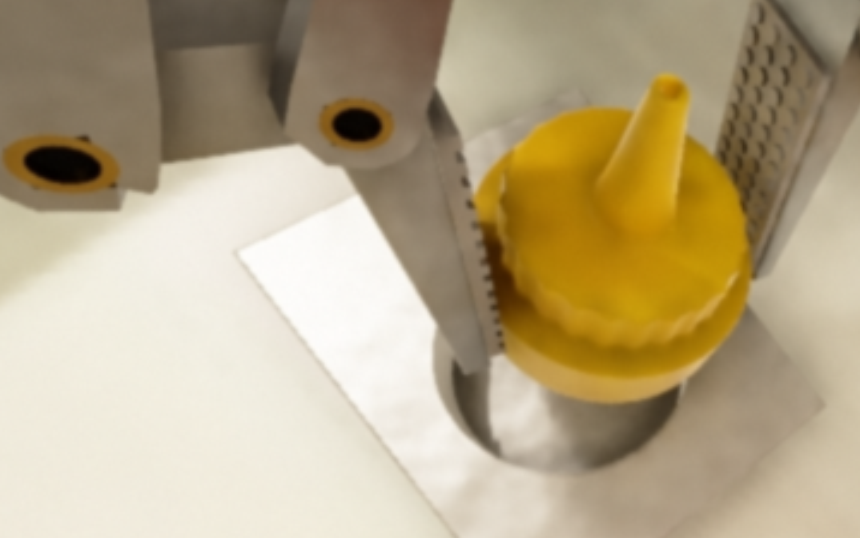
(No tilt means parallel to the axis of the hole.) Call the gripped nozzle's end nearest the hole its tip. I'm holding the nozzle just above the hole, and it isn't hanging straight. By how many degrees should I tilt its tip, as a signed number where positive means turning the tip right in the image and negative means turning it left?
8.3°
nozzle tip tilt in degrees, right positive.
-8.3
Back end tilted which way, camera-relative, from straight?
Away from the camera.
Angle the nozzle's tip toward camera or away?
away
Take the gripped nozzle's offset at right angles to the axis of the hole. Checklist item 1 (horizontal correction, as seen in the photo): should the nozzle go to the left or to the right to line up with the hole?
Left
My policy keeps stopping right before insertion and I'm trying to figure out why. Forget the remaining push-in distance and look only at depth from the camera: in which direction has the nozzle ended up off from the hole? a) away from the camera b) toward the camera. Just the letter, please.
a
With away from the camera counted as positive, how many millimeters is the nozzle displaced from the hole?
12 mm
